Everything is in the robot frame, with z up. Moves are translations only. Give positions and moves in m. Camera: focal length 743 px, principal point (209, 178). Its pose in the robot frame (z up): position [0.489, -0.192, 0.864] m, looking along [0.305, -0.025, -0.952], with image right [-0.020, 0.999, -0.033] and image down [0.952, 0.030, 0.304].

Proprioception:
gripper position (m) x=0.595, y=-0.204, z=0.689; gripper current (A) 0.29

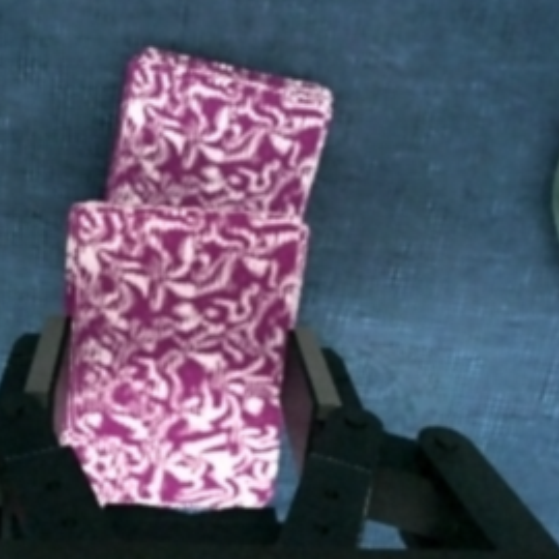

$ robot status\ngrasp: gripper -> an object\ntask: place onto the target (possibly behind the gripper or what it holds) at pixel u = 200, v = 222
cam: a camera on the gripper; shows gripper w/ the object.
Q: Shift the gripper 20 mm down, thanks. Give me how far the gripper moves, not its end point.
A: x=0.000, y=0.000, z=-0.020
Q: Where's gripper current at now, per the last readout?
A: 0.29 A
